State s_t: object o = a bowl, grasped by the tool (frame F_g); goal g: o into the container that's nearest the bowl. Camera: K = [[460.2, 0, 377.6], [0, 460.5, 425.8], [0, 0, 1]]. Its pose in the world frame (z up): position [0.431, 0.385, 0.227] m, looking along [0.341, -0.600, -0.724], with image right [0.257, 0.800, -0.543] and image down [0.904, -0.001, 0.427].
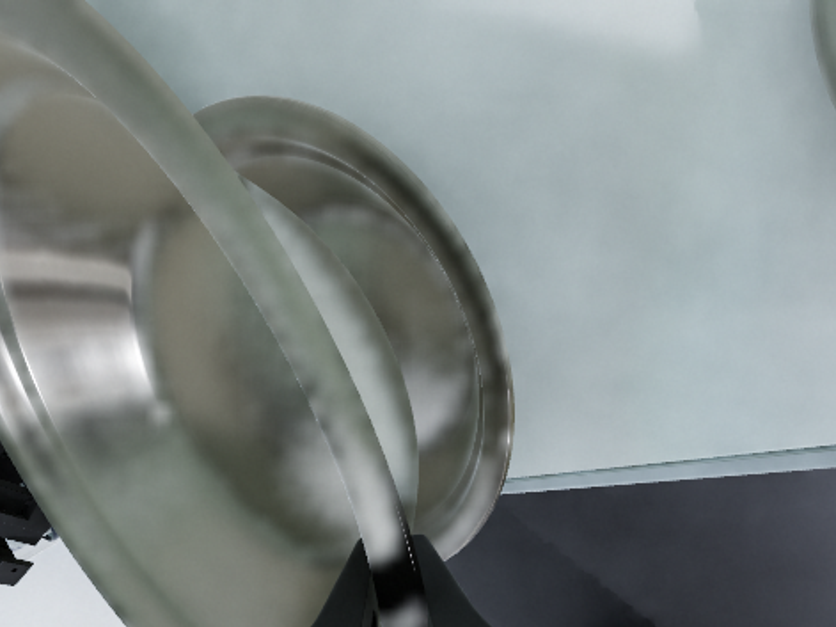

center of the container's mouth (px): [278, 385]
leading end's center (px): [260, 400]
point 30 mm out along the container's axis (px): [235, 408]
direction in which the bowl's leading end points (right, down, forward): [0.59, -0.41, 0.69]
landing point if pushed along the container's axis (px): [315, 370]

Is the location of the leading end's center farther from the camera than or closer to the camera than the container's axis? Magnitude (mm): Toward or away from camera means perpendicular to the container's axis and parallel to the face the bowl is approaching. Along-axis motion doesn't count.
30.9 mm closer

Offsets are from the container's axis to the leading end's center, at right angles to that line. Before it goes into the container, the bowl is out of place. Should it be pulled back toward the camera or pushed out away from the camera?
Pushed out

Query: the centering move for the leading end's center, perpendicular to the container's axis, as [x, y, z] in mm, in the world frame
[6.2, -30.4, 0.0]

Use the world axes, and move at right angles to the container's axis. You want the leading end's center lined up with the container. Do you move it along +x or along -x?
+x

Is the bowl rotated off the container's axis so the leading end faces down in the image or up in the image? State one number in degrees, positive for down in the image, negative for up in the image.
2

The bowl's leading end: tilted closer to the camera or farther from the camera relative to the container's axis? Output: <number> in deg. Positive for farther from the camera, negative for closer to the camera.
-3

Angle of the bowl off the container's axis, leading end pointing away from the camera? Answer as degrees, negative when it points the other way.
-3

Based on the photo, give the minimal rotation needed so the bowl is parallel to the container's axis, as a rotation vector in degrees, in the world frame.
[-3, 1, 0]
